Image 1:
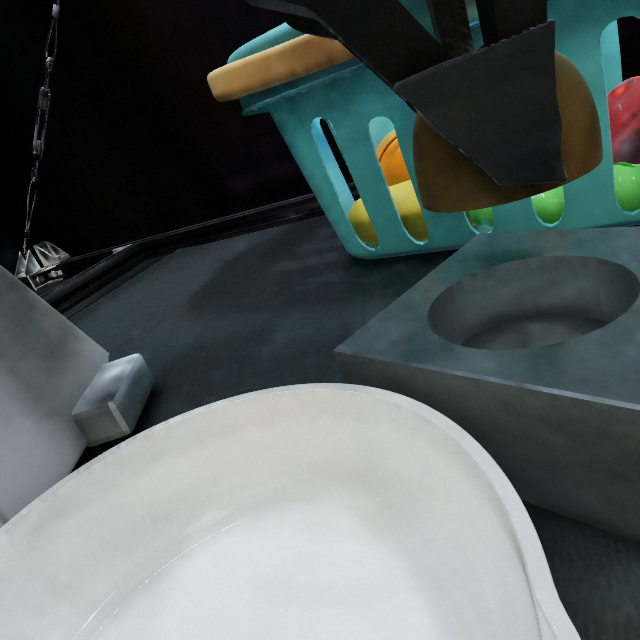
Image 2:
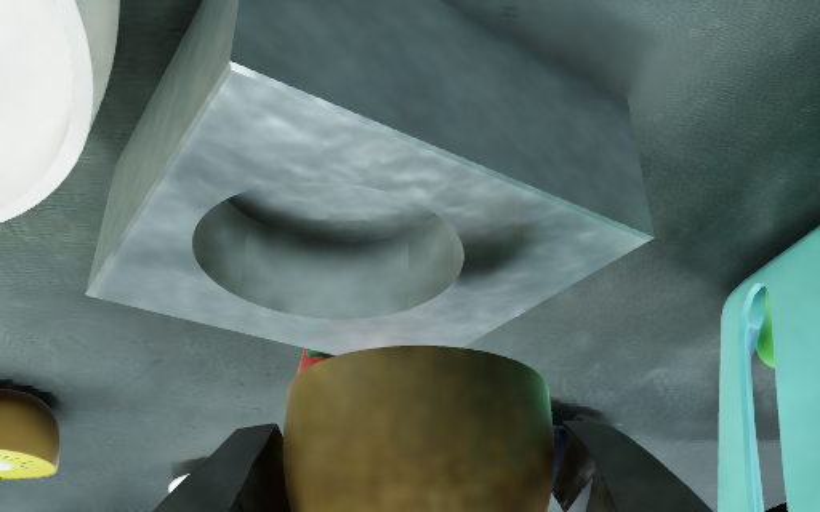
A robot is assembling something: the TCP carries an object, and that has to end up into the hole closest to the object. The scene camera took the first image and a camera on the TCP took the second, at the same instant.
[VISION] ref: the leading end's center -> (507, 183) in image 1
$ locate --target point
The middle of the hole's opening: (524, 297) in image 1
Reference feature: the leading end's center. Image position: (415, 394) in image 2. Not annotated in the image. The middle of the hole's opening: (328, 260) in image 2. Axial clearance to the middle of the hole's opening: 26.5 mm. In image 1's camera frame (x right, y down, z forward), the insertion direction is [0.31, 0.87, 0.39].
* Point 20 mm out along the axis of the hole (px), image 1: (512, 225)
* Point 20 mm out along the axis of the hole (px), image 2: (323, 356)
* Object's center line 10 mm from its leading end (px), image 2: (417, 450)
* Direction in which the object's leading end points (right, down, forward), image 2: [-0.02, -0.86, 0.52]
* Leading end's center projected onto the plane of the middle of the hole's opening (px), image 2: (414, 265)
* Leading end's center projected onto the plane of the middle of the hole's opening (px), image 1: (522, 271)

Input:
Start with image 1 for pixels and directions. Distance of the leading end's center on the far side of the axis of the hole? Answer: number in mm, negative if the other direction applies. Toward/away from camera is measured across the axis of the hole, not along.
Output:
16.8

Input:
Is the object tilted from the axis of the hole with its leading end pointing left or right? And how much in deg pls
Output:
1° right
